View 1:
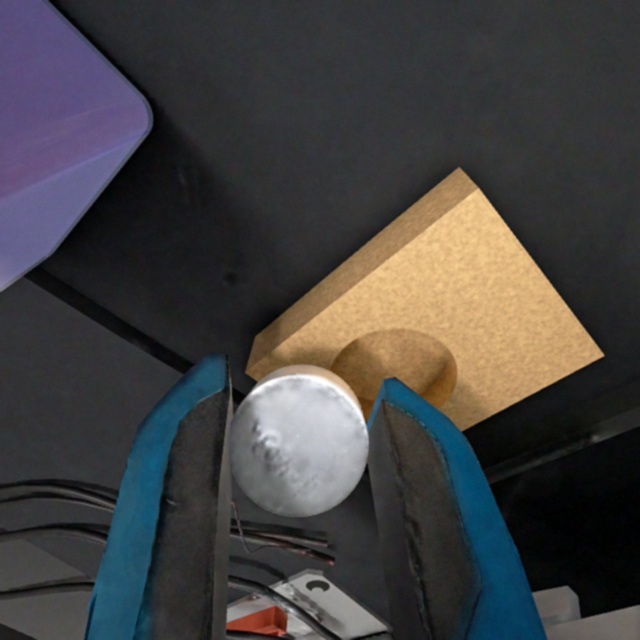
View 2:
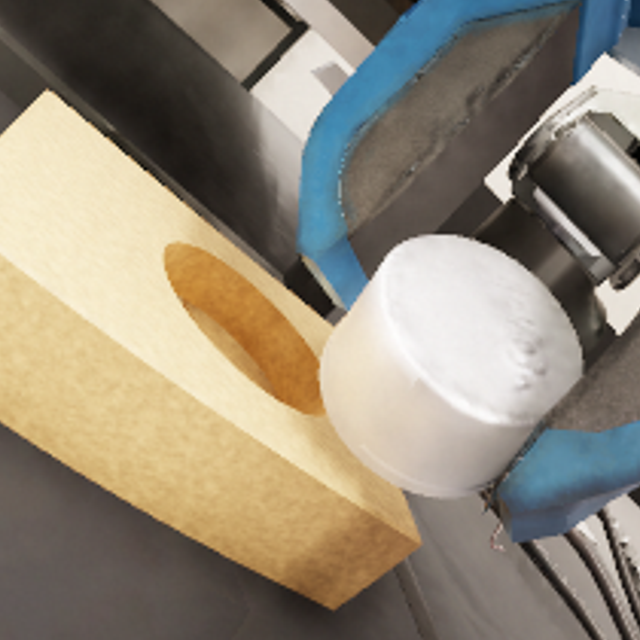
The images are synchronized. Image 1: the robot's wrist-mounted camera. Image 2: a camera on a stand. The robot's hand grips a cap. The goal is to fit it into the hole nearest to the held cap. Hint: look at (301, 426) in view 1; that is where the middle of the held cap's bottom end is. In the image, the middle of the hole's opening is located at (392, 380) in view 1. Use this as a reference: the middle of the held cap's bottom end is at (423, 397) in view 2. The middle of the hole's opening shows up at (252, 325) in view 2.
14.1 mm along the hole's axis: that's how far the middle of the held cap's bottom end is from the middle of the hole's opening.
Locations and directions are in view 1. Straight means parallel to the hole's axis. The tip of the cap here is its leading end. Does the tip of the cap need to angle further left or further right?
Further right
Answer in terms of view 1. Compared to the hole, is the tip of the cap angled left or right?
Left.
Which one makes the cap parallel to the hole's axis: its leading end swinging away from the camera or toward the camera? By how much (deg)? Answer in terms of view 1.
toward, 35 deg
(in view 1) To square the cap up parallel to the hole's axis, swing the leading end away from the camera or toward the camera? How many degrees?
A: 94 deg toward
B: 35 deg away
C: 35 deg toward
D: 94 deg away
C
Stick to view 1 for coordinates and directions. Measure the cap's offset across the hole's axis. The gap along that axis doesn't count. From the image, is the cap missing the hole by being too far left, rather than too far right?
Yes
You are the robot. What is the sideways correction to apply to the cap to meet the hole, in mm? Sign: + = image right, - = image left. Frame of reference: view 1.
+30.5 mm
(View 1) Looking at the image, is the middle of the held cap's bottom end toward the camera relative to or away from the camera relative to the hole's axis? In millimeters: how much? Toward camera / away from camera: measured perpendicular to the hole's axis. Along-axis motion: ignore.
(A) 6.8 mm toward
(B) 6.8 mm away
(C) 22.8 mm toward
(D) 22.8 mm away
B
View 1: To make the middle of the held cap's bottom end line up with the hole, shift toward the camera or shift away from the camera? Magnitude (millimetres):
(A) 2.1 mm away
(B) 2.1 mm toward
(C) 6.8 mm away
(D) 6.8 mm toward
D
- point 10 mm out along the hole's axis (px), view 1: (395, 401)
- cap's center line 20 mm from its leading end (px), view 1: (298, 443)
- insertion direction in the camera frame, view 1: [0.04, -0.55, 0.83]
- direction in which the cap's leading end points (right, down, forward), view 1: [0.01, 0.03, 1.00]
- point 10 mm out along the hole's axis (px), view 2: (289, 289)
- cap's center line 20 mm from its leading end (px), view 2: (479, 333)
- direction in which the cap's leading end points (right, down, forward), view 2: [-0.33, 0.66, 0.68]
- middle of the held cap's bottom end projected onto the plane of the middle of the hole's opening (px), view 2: (367, 446)
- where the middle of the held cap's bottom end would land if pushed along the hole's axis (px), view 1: (304, 396)
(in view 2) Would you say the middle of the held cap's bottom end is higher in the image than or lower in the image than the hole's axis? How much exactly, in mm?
lower, 31.2 mm
